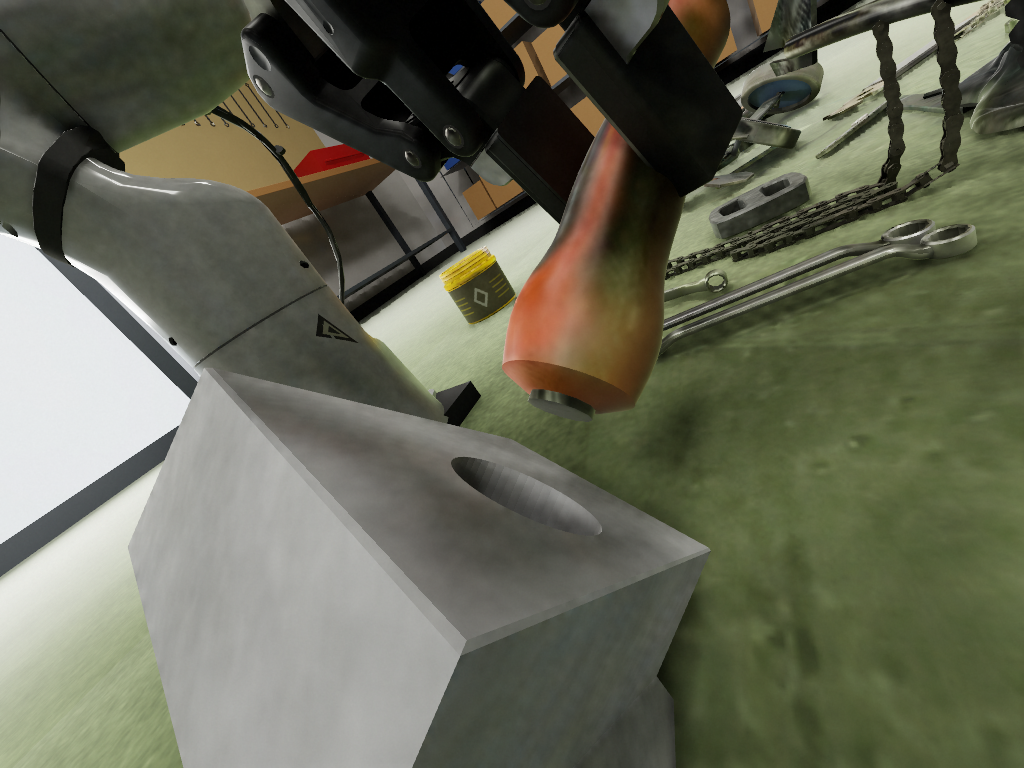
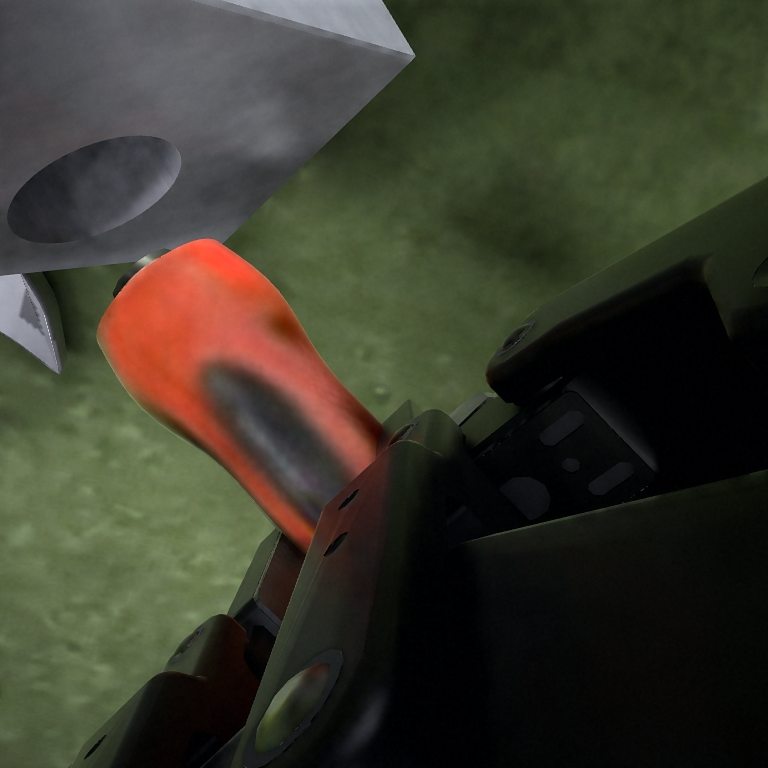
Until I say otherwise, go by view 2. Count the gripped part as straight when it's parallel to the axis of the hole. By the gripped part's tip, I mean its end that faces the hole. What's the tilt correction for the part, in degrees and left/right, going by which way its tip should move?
12.9° right

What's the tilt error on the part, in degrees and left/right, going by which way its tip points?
12.9° left

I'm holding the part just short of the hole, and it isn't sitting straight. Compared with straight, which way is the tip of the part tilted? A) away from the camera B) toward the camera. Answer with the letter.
A

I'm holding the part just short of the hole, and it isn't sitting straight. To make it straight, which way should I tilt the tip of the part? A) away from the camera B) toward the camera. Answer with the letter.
B

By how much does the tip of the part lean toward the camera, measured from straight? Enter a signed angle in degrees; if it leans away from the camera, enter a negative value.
-3.2°
